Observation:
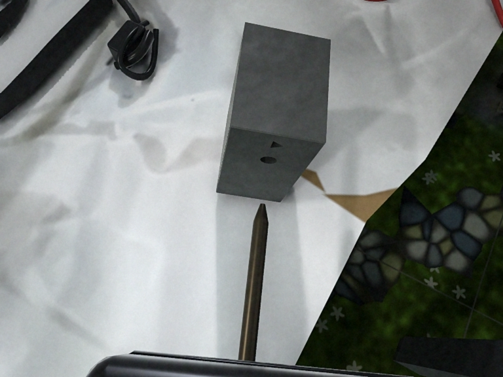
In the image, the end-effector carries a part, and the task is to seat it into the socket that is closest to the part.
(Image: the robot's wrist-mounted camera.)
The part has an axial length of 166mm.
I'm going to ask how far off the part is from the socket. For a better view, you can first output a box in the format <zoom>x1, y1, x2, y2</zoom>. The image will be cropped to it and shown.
<zoom>210, 150, 380, 320</zoom>
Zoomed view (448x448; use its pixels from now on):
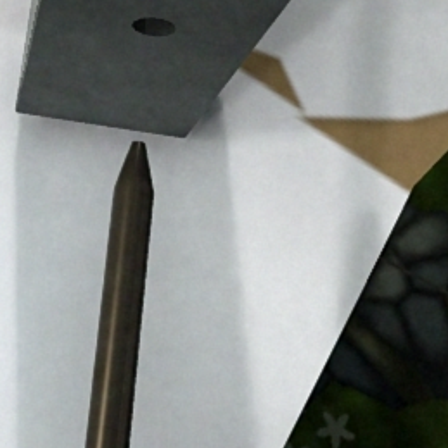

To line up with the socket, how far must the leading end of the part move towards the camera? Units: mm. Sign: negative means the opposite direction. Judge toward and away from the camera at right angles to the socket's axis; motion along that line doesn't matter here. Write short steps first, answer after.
Leading end at [138, 142], socket at [154, 27]
Gap along the axis ≈ 18.9 mm
Pushed straight in, it lands at [151, 20]
Its miss has a component of 6.2 px nearer to the camera
Scale that way ≈ 2.87 px/mm
Offset = 6.2 / 2.87 = 2.2 mm
Answer: -2.2

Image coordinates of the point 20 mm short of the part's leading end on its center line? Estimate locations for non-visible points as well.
[123, 286]

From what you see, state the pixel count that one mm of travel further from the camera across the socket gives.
2.8

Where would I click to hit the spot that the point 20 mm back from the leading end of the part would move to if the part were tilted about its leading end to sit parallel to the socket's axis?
[123, 285]

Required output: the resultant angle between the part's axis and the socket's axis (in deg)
3
